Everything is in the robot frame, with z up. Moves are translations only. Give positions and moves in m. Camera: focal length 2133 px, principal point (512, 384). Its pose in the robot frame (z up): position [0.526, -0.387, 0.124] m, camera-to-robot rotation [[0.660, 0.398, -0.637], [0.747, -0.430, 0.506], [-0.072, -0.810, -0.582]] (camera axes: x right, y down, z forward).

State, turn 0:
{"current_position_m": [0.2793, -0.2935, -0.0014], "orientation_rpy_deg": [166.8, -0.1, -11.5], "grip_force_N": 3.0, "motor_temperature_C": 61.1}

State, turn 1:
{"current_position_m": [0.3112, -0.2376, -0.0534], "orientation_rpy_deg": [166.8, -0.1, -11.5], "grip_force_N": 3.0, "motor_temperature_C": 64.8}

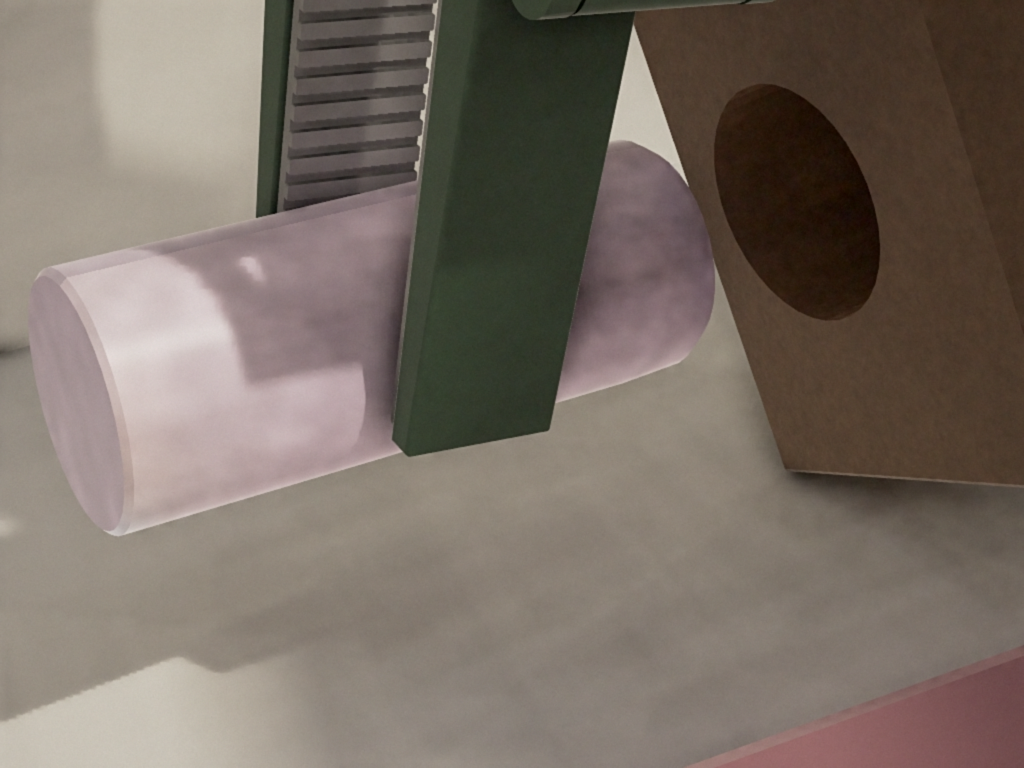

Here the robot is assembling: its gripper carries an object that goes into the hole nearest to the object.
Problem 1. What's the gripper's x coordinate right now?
0.3112

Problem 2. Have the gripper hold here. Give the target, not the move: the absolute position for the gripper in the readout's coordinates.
[0.3112, -0.2376, -0.0534]

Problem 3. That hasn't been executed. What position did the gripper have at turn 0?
[0.2793, -0.2935, -0.0014]

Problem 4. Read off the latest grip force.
3.0 N
